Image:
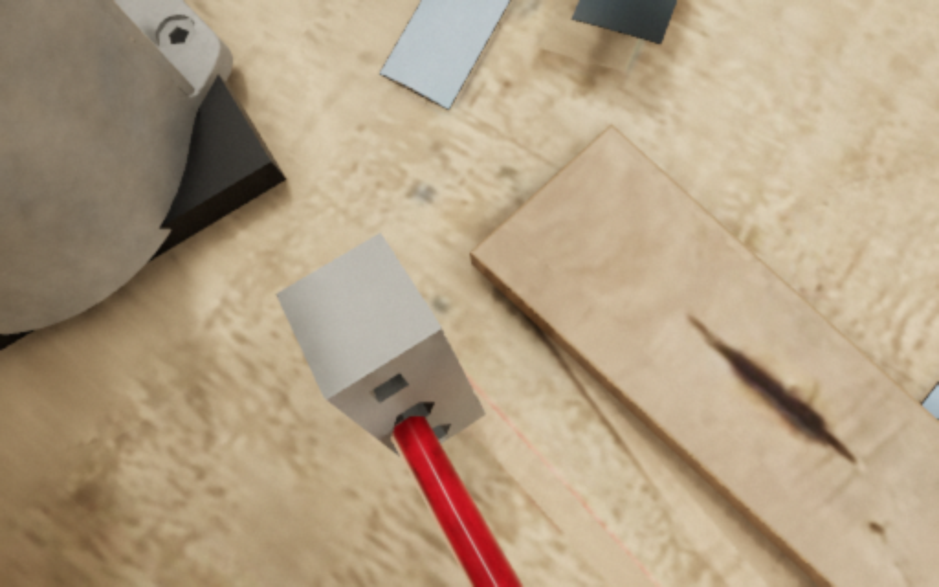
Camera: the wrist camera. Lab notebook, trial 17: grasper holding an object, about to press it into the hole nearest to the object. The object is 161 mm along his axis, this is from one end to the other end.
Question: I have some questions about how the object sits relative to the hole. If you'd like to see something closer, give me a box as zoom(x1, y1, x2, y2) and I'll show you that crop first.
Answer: zoom(300, 340, 520, 560)
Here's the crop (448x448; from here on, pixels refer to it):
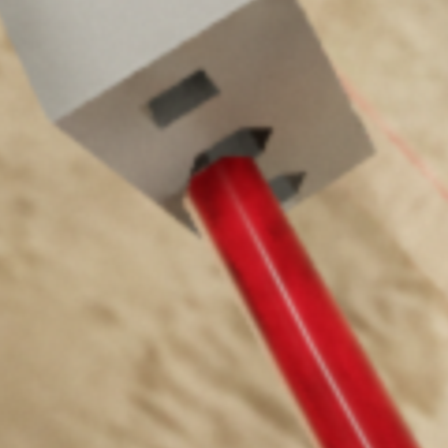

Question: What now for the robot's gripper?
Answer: Move the object 2.7 mm right and 1.5 mm to the near side. Then slide it straight in.
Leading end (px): (214, 172)
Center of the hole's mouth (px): (230, 154)
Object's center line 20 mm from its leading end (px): (295, 319)
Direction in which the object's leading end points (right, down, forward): [-0.51, -0.71, 0.48]

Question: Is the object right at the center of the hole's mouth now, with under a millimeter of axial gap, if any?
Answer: Yes
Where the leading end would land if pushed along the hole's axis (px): (212, 170)
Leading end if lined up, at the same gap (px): (232, 156)
